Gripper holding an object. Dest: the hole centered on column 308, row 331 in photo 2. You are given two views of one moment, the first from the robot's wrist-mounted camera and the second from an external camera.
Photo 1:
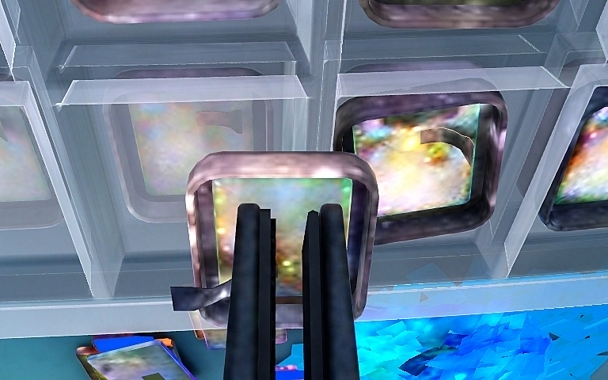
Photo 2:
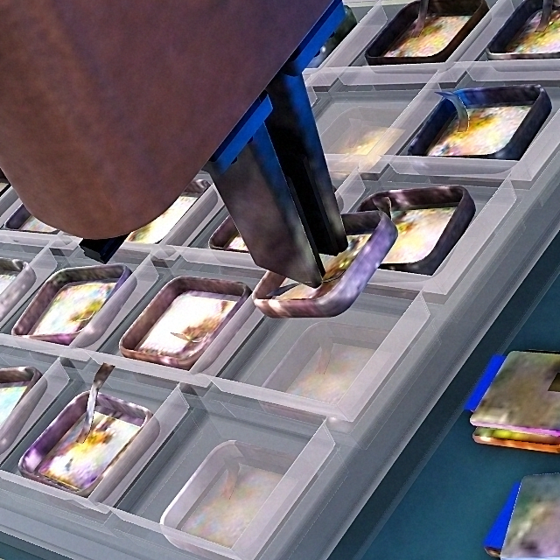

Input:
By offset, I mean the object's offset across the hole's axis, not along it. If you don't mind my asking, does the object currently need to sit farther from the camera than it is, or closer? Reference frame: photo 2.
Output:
closer
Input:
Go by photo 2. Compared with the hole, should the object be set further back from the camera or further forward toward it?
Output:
Further forward
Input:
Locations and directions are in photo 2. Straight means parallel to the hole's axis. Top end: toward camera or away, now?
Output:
away
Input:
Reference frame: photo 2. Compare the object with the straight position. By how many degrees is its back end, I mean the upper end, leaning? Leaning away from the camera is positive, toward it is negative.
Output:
+6.2°
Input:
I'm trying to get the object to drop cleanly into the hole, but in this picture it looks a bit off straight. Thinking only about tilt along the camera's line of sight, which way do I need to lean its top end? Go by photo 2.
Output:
Toward the camera
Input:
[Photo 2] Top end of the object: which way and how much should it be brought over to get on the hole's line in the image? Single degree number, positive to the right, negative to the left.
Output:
7.6°
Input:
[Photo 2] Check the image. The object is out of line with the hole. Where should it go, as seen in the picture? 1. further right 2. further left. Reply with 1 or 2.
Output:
2
